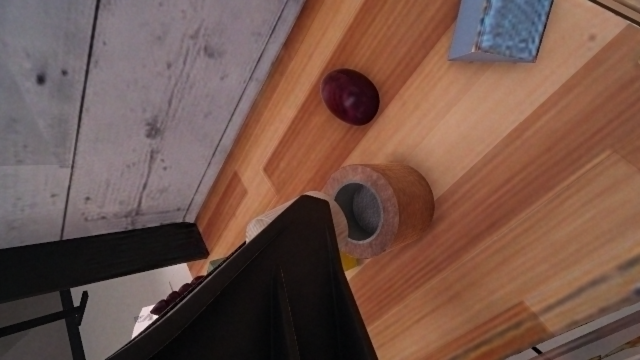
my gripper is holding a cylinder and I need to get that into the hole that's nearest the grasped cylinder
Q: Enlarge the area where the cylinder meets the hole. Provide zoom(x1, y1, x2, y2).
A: zoom(280, 170, 420, 310)
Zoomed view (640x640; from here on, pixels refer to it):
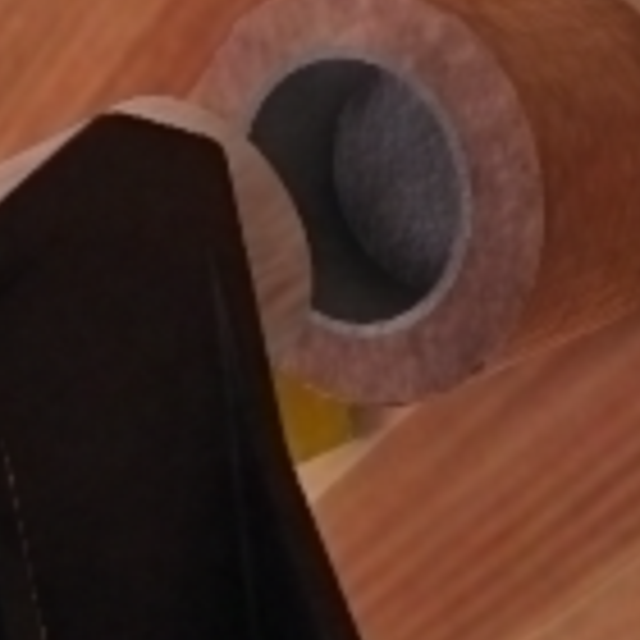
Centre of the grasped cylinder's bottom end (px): (190, 236)
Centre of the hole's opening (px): (344, 190)
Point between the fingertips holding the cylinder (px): (57, 201)
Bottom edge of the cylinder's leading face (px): (246, 373)
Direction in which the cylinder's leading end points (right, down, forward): [0.62, -0.30, 0.72]
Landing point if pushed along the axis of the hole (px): (371, 195)
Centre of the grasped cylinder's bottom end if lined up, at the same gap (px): (162, 230)
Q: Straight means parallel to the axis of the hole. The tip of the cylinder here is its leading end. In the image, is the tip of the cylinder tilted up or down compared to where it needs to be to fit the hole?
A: up
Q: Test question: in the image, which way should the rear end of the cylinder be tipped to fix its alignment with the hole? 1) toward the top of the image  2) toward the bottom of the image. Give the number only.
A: 1
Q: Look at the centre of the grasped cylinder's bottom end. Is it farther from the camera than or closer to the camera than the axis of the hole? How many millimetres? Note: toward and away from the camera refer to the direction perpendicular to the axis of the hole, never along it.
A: Closer, 3 mm
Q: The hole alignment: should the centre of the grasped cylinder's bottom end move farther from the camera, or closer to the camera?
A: Farther
